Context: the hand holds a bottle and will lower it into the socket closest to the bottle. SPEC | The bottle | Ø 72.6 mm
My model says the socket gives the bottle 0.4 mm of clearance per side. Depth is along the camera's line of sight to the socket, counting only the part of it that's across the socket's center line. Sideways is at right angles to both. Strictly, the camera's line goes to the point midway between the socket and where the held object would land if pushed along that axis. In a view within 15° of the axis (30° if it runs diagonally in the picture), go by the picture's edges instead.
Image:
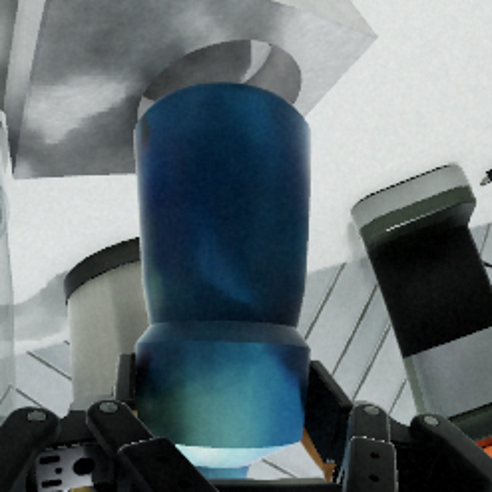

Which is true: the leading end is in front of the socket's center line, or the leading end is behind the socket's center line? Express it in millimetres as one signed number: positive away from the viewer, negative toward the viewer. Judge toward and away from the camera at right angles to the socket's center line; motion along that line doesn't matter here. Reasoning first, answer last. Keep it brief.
Leading end at [222, 128], socket at [222, 102]
Gap along the axis ≈ 12.2 mm
Pushed straight in, it lands at [213, 106]
Its miss has a component of 0.6 px away from the viewer
Scale that way ≈ 1.38 px/mm
Offset = 0.6 / 1.38 = 0.4 mm
Final answer: 0.4

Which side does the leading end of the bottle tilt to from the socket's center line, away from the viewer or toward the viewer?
toward

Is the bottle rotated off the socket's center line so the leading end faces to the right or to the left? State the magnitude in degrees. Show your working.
Leading end at [222, 128]
50 mm back along its center line: [224, 242]
If it were straight, that would be at [263, 233]
The difference has a component of 40.0 px to the left
At about 2.63 px/mm, that's 40.0 / 2.63 = 15.2 mm
Its rear end leans asin(15.2 / 50) = 18° that way, so its leading end points to the right
Final answer: right, 18 degrees

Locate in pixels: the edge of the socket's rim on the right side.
[301, 74]

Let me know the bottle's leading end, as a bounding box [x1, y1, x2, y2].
[140, 81, 304, 163]
